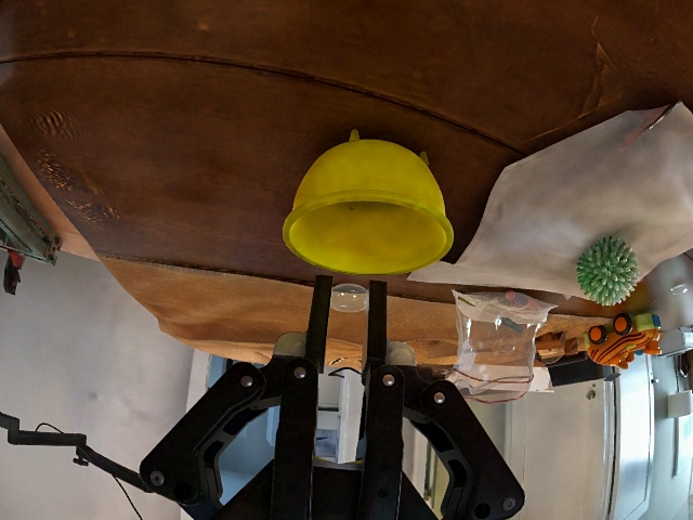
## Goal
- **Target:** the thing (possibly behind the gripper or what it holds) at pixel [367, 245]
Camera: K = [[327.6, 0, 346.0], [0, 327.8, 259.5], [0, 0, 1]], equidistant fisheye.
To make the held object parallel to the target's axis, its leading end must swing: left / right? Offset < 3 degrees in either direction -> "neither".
neither
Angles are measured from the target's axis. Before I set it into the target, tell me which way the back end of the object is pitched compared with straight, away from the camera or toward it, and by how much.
Toward the camera by 9.7°
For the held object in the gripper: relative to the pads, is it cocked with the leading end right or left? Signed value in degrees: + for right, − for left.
-1.5
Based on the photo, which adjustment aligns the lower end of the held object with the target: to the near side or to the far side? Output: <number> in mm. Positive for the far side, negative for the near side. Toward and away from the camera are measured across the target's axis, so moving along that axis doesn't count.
-34.2
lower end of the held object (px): x=349, y=287
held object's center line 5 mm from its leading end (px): x=348, y=297
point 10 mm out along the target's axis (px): x=366, y=272
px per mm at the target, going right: 2.8
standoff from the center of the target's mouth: 3.9 mm
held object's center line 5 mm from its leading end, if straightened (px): x=348, y=298
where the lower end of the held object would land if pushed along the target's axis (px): x=349, y=279
